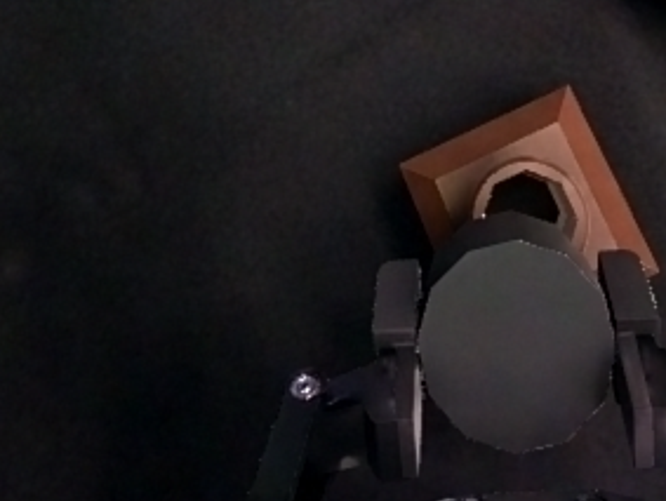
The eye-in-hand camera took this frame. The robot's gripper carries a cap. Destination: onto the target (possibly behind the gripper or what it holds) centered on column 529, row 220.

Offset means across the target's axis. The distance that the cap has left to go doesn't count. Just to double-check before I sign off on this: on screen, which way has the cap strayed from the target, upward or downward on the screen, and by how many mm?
Downward, 14.9 mm
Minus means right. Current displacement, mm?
4.6 mm
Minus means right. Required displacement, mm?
-4.6 mm
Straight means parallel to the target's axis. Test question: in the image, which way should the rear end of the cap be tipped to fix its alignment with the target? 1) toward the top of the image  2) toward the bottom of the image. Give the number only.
1
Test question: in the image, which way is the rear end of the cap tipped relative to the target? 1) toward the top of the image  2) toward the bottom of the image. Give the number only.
2
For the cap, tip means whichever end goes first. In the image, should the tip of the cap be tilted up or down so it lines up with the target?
down
